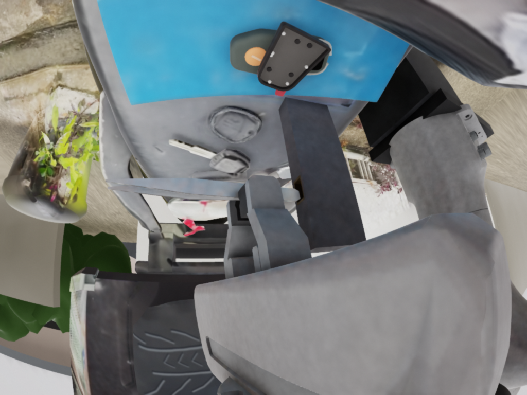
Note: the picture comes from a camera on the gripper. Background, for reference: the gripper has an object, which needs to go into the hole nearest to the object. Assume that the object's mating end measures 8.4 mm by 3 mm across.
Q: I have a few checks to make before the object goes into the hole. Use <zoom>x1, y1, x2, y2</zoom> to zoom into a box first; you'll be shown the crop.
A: <zoom>220, 150, 320, 250</zoom>
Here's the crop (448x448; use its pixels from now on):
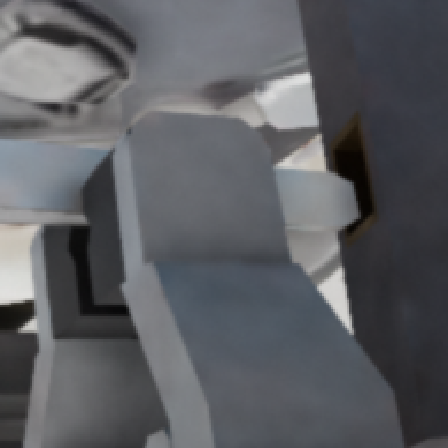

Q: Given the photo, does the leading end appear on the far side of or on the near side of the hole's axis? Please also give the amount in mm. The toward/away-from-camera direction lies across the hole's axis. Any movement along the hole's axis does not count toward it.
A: 5.0 mm to the near side

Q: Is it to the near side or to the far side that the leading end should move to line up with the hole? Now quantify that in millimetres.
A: 5.0 mm to the far side

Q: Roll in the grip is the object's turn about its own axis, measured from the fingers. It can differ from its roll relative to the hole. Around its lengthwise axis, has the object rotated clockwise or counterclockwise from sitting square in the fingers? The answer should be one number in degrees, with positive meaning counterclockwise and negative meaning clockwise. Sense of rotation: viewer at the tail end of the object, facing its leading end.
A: 0

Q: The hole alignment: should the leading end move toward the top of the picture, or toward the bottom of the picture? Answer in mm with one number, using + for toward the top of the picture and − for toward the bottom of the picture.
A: +3.3

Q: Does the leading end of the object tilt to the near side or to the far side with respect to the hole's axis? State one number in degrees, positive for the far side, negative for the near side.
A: +10

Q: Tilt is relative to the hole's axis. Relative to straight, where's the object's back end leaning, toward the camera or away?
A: It's leaning toward the camera.

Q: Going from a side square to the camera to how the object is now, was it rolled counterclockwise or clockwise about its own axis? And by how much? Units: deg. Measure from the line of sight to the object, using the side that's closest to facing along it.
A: 25° counterclockwise

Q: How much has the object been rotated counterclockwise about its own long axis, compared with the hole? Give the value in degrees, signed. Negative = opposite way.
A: -2

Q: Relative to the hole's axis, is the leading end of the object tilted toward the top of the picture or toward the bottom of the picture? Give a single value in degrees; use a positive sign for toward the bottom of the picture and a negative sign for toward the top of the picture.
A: +1

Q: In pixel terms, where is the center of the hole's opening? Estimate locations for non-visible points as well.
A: [353, 179]

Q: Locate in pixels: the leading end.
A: [352, 203]

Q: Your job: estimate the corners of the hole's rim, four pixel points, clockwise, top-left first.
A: [357, 122], [374, 211], [348, 236], [333, 150]

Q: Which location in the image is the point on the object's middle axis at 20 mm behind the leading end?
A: [227, 195]

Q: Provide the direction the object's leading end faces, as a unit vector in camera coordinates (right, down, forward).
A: [0.88, 0.05, 0.47]

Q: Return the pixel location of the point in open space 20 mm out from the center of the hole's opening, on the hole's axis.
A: [221, 172]

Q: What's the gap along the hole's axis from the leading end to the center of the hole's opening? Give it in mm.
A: 2.3 mm

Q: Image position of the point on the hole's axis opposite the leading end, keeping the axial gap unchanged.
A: [338, 178]

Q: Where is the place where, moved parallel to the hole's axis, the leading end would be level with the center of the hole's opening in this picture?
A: [367, 203]
